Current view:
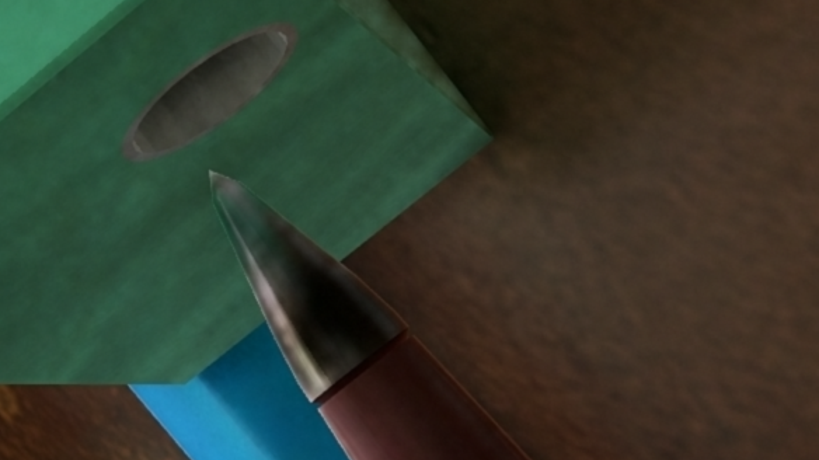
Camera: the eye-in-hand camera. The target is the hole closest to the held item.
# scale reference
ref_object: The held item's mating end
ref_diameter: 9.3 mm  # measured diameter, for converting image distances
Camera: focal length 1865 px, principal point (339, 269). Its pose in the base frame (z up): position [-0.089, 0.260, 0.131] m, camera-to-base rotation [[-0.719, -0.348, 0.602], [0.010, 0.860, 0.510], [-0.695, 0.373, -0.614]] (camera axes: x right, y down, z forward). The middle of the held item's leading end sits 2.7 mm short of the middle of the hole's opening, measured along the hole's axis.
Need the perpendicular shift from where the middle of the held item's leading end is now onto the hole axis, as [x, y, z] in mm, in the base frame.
[-3.3, -4.5, 0.4]
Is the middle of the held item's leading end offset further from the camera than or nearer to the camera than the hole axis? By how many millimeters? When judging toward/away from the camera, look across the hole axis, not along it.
4.6 mm further
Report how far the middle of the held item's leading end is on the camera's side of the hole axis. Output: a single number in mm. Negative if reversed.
-4.6
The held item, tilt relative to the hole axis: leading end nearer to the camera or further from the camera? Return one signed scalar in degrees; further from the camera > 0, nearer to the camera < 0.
-6.8
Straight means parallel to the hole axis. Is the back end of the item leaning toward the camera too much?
No
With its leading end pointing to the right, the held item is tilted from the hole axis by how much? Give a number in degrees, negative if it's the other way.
-1.1
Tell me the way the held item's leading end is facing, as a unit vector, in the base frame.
[0.76, -0.65, 0.09]
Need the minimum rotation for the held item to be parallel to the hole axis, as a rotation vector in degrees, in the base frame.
[3, 4, 5]
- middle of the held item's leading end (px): (208, 170)
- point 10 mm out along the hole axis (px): (301, 214)
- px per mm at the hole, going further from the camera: 4.7
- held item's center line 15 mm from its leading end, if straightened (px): (341, 349)
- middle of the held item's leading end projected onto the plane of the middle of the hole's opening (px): (185, 138)
